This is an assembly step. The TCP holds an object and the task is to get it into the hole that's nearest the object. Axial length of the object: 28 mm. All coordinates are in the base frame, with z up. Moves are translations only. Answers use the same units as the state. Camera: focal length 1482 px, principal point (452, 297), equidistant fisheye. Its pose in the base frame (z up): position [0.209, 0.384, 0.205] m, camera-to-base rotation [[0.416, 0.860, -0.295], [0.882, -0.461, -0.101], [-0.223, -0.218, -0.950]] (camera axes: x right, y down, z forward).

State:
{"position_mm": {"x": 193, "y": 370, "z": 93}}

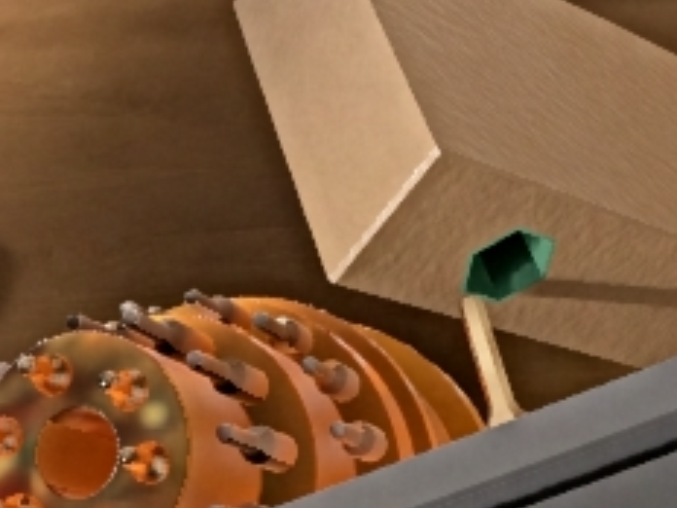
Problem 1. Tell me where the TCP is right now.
{"x": 193, "y": 370, "z": 93}
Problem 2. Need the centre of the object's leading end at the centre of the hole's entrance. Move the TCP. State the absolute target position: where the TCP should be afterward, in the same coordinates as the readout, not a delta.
{"x": 192, "y": 374, "z": 92}
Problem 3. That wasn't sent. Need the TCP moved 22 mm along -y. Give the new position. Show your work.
Now at {"x": 193, "y": 370, "z": 93}
Move by {"x": 0, "y": -22, "z": 0}
x: 193 + 0 = 193
y: 370 - 22 = 348
z: 93 + 0 = 93
=> {"x": 193, "y": 348, "z": 93}
